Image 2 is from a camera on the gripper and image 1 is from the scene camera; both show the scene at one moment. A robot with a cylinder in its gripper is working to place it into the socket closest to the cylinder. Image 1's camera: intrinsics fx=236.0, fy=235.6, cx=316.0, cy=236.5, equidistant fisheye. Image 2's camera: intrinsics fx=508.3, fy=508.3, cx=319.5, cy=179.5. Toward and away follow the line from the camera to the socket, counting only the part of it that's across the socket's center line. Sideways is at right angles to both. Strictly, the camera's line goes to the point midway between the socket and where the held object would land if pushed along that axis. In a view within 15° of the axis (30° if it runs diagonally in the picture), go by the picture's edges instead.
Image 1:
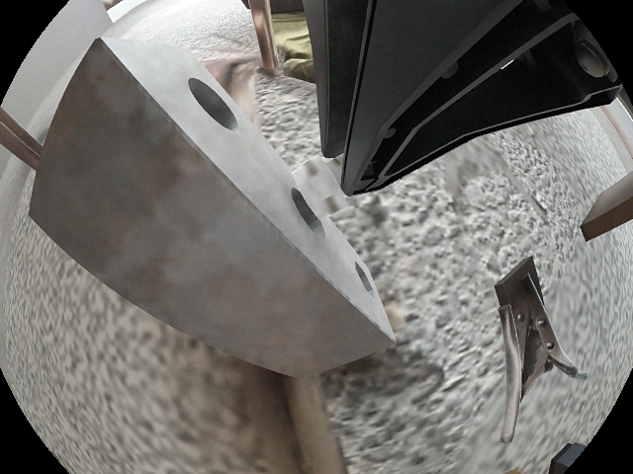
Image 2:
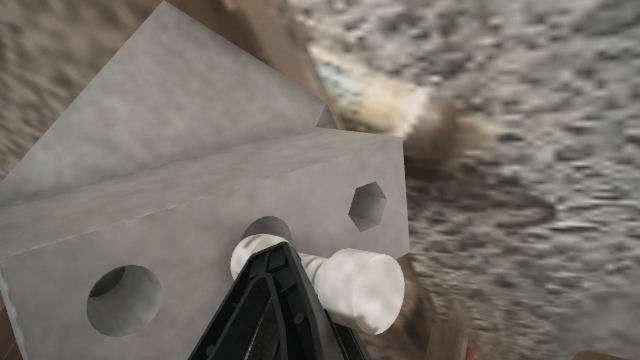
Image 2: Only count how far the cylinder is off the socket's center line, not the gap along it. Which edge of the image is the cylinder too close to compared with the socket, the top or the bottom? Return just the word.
bottom

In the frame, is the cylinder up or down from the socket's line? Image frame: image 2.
It's down from the line in the frame.

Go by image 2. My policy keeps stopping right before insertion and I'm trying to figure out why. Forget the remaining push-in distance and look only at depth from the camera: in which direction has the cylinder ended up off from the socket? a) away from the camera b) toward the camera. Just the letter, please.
b

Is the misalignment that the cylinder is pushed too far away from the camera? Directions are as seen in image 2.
No

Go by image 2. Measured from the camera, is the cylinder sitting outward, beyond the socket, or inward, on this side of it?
Inward

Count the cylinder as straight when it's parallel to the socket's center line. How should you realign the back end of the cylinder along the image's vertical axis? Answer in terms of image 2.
Tilt it down
